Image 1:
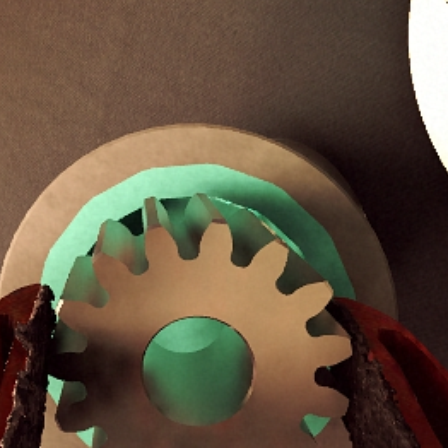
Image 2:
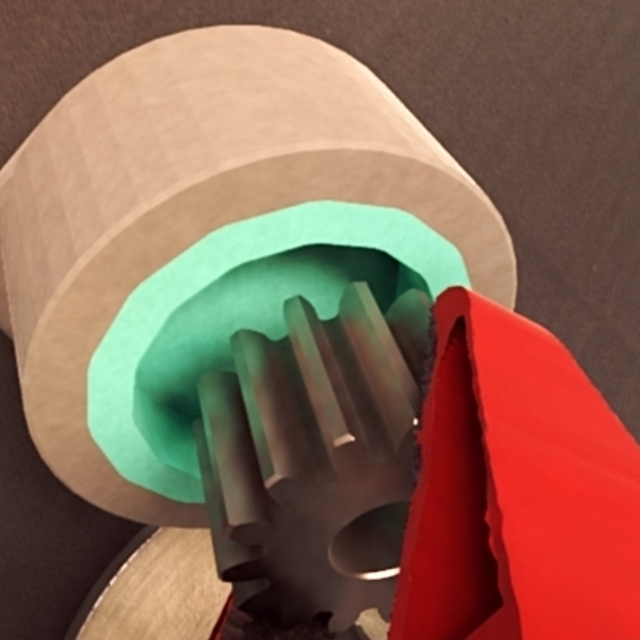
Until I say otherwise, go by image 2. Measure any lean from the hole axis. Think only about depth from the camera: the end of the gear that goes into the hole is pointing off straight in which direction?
Away from the camera

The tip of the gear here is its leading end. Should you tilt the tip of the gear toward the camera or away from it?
toward

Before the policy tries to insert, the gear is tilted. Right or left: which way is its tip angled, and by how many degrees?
Right, 5.3 degrees

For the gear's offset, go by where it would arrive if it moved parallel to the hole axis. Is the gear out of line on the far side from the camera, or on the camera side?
On the far side from the camera, 1.3 mm.

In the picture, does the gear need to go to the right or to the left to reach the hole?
It needs to go to the left.

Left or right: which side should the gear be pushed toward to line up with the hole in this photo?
left
